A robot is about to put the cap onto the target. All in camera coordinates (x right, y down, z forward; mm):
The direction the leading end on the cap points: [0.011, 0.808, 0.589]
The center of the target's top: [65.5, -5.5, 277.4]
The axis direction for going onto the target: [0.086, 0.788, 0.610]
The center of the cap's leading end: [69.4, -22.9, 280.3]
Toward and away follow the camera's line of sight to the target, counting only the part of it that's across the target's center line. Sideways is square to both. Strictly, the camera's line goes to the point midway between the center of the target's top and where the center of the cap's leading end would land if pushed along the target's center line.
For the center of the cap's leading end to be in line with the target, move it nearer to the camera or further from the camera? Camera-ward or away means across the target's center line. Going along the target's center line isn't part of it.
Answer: Nearer
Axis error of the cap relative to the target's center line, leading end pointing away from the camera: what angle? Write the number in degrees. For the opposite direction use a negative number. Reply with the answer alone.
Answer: -3
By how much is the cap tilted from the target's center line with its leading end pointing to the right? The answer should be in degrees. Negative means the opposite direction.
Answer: -4
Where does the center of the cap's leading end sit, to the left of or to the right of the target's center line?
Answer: Right
